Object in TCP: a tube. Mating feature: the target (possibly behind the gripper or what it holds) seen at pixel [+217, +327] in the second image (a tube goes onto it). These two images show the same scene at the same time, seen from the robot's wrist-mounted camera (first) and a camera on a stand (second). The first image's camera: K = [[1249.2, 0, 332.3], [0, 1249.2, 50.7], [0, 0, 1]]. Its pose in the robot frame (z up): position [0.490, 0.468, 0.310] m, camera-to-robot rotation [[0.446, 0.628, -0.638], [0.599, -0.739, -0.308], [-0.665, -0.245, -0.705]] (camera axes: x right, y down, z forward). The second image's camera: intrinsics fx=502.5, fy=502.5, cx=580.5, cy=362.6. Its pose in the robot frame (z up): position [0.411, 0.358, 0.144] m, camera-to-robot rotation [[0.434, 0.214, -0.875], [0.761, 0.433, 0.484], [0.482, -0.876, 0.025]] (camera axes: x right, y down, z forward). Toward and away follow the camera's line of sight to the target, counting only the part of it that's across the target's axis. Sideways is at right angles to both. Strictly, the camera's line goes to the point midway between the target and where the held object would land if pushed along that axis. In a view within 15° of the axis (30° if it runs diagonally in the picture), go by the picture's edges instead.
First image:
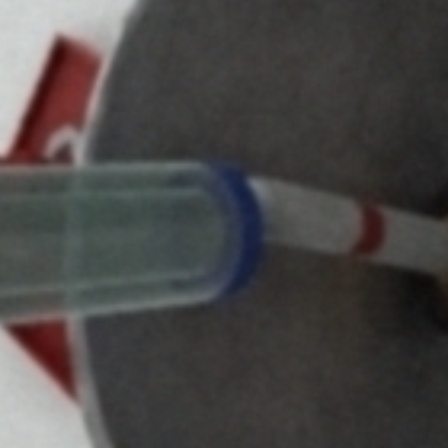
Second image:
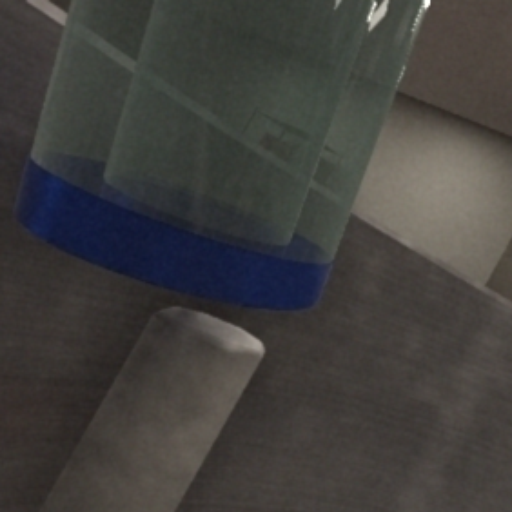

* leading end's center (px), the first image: [217, 230]
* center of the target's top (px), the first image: [249, 205]
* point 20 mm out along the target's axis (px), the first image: [177, 189]
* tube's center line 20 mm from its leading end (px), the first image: [141, 235]
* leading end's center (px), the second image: [189, 260]
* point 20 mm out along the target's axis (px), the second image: [295, 192]
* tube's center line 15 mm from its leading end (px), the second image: [230, 137]
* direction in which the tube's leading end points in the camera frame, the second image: [-0.42, 0.89, 0.16]
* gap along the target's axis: 6.8 mm
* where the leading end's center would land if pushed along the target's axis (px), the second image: [160, 310]
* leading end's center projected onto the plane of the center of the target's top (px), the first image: [241, 235]
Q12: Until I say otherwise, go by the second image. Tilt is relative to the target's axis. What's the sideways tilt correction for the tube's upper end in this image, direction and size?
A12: Right, 9°
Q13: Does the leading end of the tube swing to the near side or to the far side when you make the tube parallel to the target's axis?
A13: near side
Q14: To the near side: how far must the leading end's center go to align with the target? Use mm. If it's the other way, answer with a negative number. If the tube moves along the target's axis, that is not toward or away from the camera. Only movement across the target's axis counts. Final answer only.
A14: -2.9
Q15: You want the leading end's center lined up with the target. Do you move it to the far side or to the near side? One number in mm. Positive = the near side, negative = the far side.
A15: -2.9
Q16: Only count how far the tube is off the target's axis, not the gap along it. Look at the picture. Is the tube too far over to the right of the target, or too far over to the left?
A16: left
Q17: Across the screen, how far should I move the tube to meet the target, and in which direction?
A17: 5.7 mm to the right
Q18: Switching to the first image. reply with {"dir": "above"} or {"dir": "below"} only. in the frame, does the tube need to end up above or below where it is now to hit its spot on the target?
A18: {"dir": "above"}
